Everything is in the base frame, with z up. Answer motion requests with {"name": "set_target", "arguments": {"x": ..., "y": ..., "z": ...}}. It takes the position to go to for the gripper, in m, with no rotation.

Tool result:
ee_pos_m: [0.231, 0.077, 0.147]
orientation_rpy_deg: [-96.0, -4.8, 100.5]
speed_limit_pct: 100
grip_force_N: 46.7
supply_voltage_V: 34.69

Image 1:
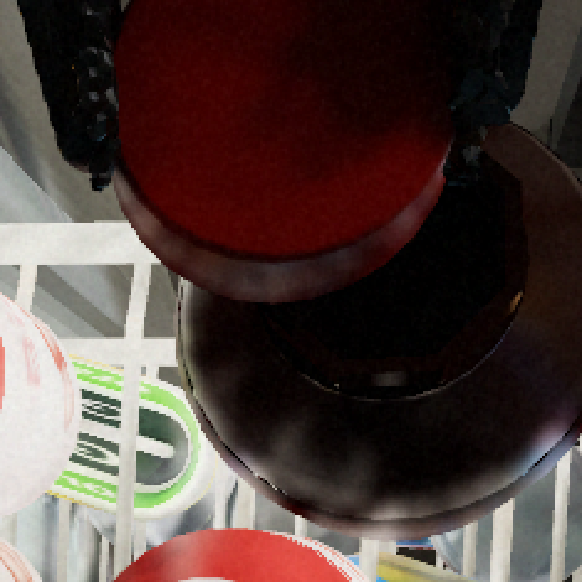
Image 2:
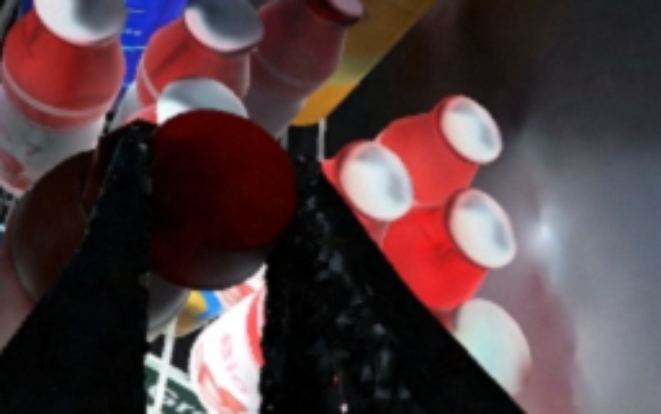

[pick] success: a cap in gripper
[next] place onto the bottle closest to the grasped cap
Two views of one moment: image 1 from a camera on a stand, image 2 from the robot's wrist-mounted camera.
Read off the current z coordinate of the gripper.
0.147 m

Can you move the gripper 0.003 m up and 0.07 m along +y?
{"name": "set_target", "arguments": {"x": 0.231, "y": 0.147, "z": 0.150}}
